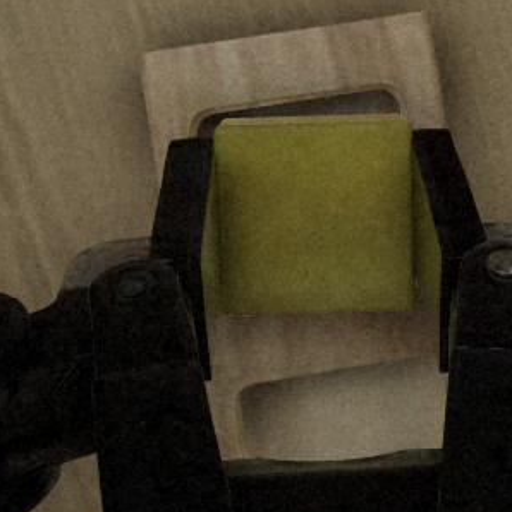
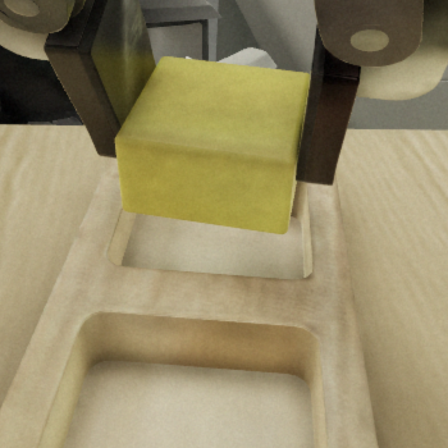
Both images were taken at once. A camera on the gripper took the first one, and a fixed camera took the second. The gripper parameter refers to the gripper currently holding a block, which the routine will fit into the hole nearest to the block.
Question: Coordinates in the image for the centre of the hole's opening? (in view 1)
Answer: (311, 200)
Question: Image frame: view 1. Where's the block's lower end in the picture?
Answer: (314, 203)
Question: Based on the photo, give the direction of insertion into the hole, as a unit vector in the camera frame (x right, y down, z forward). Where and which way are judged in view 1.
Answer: [-0.05, 0.04, 1.00]
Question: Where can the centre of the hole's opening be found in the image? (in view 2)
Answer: (215, 214)
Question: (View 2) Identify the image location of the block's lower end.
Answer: (219, 174)
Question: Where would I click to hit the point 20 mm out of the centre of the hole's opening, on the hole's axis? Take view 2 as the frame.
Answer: (219, 129)
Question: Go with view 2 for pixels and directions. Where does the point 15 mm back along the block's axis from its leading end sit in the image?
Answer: (220, 112)
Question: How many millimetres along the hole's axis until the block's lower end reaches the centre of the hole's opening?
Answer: 10.0 mm
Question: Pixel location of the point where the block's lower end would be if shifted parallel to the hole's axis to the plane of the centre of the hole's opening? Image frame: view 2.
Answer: (217, 215)
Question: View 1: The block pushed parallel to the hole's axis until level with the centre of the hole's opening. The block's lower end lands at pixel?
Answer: (314, 202)
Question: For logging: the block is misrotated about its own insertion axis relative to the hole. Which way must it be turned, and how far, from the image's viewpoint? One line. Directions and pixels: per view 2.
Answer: counterclockwise 7 degrees
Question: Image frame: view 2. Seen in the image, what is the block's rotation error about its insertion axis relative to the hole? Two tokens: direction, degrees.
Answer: clockwise 7
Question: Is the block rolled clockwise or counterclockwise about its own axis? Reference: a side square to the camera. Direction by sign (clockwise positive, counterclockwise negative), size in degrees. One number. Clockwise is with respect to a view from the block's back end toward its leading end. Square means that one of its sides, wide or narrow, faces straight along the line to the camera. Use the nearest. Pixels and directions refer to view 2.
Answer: 11
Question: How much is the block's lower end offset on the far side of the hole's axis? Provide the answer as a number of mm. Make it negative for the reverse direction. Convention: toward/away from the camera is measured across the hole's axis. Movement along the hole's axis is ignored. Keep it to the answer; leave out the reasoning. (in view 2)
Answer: -0.5
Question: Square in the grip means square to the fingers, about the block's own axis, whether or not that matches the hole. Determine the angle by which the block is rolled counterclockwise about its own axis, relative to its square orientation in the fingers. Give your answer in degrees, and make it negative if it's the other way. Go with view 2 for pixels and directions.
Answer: -1
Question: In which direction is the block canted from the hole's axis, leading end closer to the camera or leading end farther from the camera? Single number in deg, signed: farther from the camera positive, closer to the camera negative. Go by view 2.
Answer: 8
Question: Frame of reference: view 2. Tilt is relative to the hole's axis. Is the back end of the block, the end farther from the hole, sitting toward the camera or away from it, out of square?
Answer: Toward the camera
